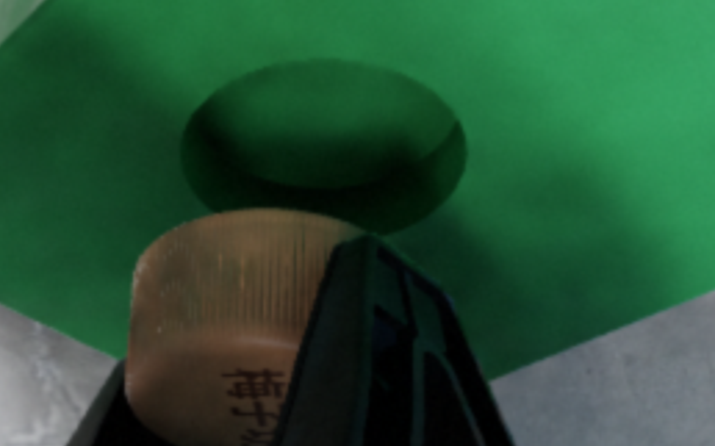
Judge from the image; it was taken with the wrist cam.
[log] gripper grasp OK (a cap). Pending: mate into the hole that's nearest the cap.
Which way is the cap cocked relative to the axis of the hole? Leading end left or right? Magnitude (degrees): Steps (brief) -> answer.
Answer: Leading end at (269, 288)
10 mm back along its center line: (266, 367)
If it were straight, that would be at (264, 366)
The difference has a component of 1.9 px right
At about 9.49 px/mm, that's 1.9 / 9.49 = 0.2 mm
Its tail end leans asin(0.2 / 10) = 1° that way, so its leading end points left
=> 1 degree left

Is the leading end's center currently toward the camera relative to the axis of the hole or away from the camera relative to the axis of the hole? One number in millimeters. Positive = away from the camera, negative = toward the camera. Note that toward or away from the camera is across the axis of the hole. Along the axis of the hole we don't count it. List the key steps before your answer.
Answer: Leading end at (269, 288), hole at (320, 161)
Gap along the axis ≈ 15.3 mm
Pushed straight in, it lands at (275, 180)
Its miss has a component of 20.2 px away from the camera
Scale that way ≈ 5.58 px/mm
Offset = 20.2 / 5.58 = 3.6 mm
=> 3.6

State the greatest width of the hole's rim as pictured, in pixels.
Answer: 286

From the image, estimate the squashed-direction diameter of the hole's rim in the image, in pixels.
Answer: 186

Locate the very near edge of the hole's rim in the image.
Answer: (327, 58)

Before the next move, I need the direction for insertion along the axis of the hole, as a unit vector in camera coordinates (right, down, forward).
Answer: [0.10, -0.84, 0.53]
